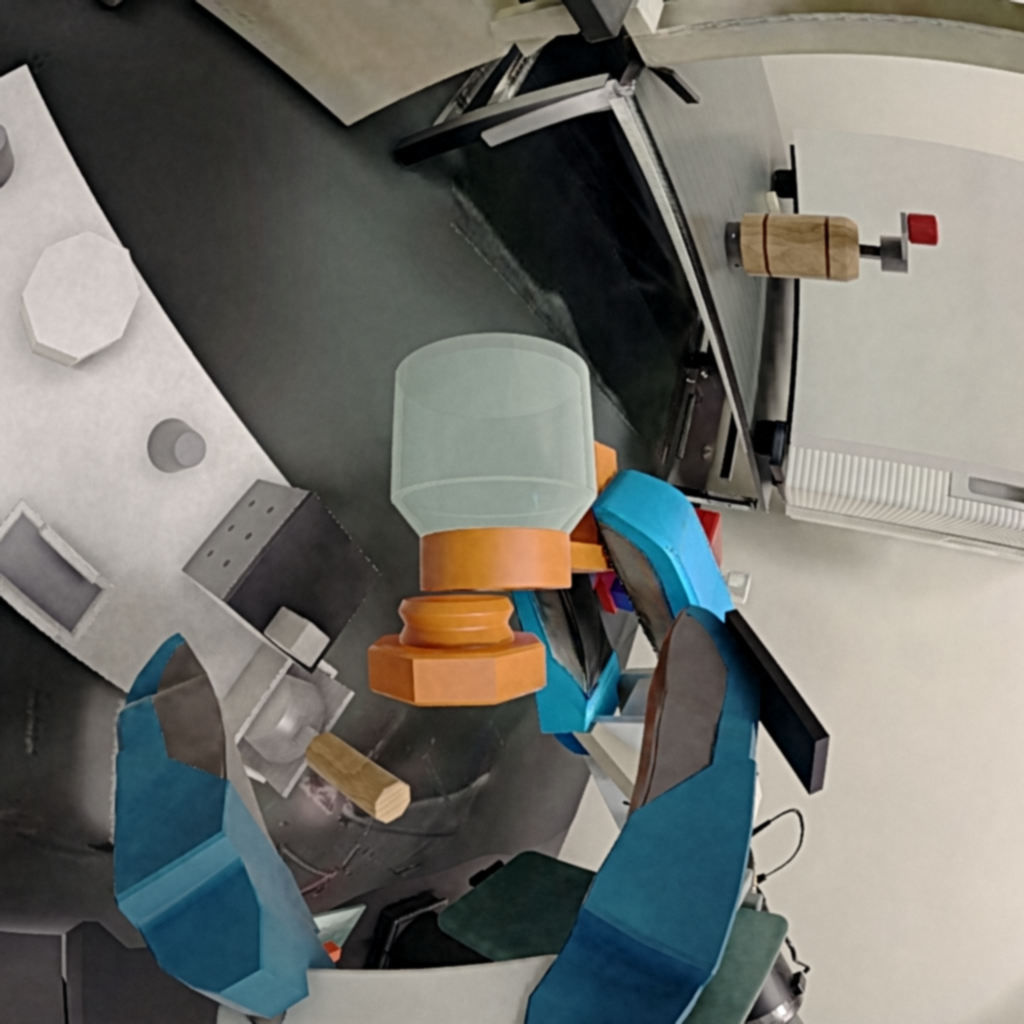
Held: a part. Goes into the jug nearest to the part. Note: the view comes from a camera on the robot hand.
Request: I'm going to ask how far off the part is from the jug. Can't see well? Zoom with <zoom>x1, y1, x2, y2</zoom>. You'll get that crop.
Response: <zoom>270, 450, 580, 760</zoom>
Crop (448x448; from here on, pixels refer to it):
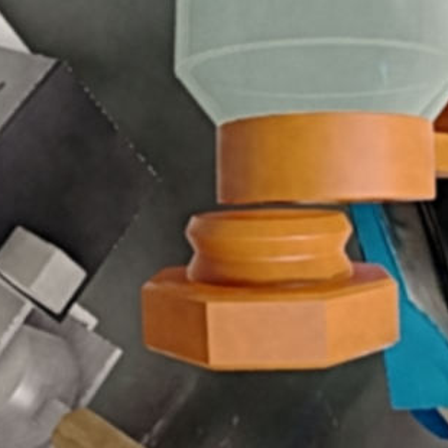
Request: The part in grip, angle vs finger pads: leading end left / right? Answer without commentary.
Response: Right
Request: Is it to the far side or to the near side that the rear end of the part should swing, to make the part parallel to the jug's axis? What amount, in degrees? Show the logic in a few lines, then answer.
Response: If it were straight, the part would be seen about 90° from end-on
It's seen about 94° from end-on
Its rear end leans 94 - 90 = 4° to the far side, so its leading end points to the near side
=> 4 degrees to the near side
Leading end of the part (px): (268, 214)
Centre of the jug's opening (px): (326, 201)
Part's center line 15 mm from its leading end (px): (270, 295)
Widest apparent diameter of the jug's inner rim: 171 px
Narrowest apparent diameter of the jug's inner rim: 3 px
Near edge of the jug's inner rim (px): (330, 199)
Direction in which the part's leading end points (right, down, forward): [-0.03, -0.99, 0.10]
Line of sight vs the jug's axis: 89 degrees
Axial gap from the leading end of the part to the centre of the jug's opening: 2.3 mm
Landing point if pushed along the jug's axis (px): (268, 202)
